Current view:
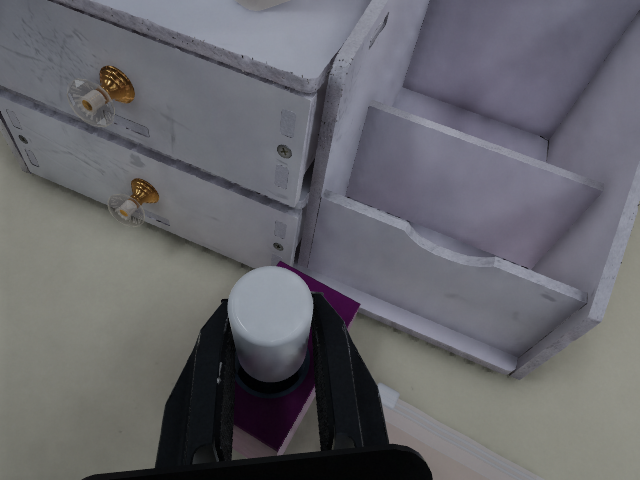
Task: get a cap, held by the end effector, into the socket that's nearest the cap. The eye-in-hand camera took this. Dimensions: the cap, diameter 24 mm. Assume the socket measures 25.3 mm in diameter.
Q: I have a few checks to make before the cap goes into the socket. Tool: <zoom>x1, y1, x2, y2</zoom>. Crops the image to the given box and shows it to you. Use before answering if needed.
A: <zoom>160, 220, 370, 430</zoom>
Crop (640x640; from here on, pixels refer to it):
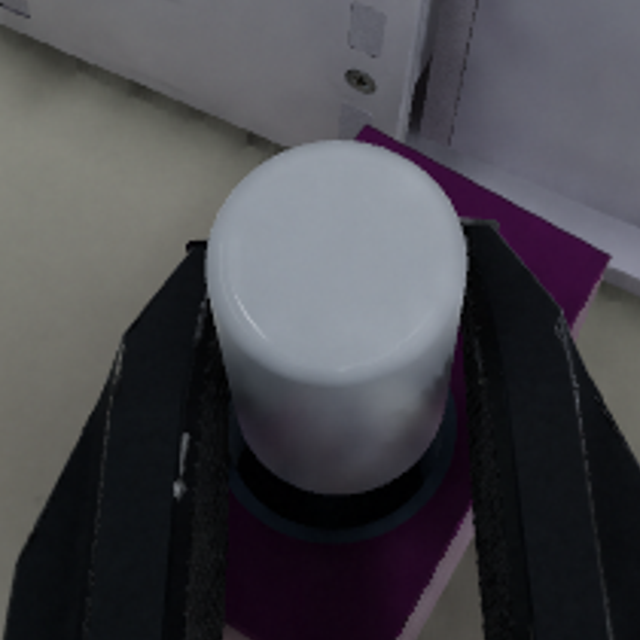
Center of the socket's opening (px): (336, 421)
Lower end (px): (341, 387)
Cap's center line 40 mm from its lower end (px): (337, 260)
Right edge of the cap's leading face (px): (446, 396)
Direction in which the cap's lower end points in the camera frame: [-0.08, 0.49, 0.87]
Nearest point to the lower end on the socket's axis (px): (338, 396)
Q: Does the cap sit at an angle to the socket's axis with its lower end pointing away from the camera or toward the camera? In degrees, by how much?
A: Away, 7°
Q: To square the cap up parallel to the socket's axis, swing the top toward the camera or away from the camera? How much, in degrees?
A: Away, 7°
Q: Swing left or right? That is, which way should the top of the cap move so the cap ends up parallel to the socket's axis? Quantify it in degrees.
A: Right, 2°
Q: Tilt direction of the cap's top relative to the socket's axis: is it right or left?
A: Left
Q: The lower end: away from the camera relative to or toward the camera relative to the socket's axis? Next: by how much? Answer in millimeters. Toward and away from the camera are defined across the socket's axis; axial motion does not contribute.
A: Away, 1.0 mm
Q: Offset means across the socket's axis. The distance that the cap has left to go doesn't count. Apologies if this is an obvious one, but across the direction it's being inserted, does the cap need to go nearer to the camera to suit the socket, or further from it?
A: nearer
